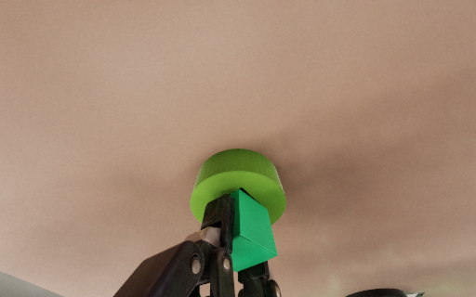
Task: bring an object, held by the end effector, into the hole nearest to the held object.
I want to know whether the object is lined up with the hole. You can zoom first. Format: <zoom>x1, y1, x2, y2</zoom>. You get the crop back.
<zoom>200, 170, 310, 280</zoom>
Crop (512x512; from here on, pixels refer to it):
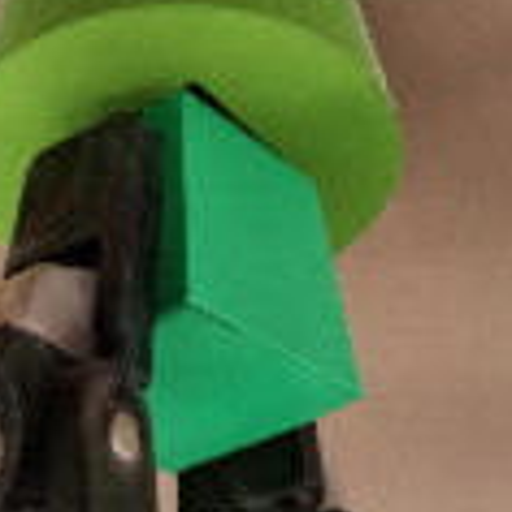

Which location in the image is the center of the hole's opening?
[178, 178]

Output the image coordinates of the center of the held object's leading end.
[179, 184]

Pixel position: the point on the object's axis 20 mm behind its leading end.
[182, 293]

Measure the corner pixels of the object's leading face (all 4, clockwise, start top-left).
[40, 187], [180, 85], [316, 182], [177, 266]

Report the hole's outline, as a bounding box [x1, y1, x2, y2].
[39, 79, 314, 258]

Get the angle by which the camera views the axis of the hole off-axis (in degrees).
53

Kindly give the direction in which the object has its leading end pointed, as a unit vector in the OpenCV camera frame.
[-0.03, -0.51, 0.86]

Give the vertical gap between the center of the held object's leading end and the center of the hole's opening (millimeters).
3

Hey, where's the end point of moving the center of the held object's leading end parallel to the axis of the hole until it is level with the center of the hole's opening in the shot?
[178, 172]

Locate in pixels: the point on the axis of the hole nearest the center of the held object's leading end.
[178, 190]

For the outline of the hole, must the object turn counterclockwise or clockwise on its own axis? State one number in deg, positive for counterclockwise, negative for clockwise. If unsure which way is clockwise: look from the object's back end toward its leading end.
-5

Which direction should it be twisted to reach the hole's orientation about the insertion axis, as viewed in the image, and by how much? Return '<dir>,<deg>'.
clockwise,5
